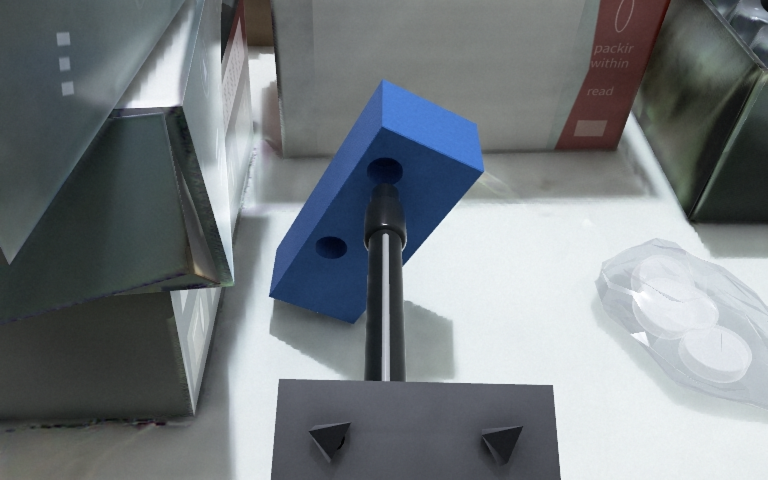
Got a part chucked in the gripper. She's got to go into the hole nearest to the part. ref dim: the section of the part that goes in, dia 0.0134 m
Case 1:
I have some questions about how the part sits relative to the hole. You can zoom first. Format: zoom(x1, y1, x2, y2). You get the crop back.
zoom(260, 140, 440, 320)
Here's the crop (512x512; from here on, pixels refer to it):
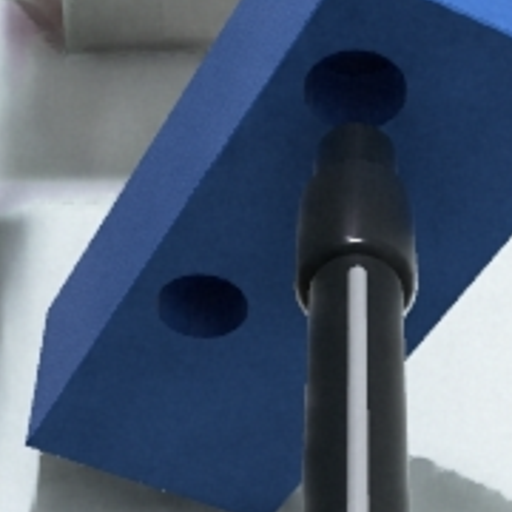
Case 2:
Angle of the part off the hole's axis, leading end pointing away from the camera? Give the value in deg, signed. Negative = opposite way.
12
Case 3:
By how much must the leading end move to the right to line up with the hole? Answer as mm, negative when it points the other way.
-0.2
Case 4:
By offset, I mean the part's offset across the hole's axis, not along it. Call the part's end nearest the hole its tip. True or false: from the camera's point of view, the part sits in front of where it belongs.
False
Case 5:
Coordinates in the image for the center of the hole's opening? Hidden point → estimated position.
[355, 91]
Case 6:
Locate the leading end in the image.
[356, 155]
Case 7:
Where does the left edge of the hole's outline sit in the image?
[302, 91]
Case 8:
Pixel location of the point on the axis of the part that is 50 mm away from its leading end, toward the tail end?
[356, 333]
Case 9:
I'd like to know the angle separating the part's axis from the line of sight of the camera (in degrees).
30°
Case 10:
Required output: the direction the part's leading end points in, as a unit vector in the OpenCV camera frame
[0.00, -0.56, 0.83]
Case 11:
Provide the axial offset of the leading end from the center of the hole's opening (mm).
8.5 mm
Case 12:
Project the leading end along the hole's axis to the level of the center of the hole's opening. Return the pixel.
[356, 120]
